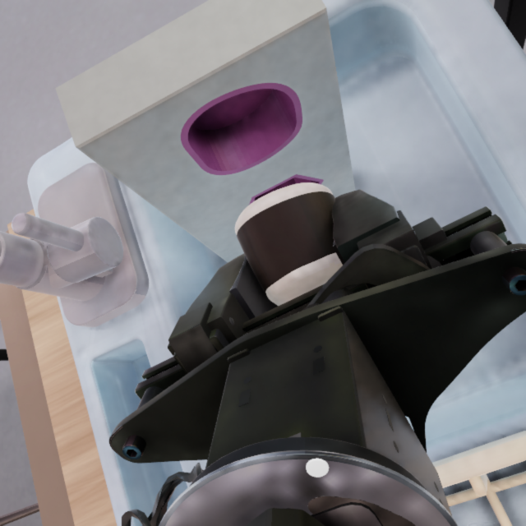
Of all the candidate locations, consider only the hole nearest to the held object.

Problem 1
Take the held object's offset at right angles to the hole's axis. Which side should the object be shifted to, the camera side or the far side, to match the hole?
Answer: The camera side, 1.9 mm.
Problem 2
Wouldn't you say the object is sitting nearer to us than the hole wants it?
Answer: No
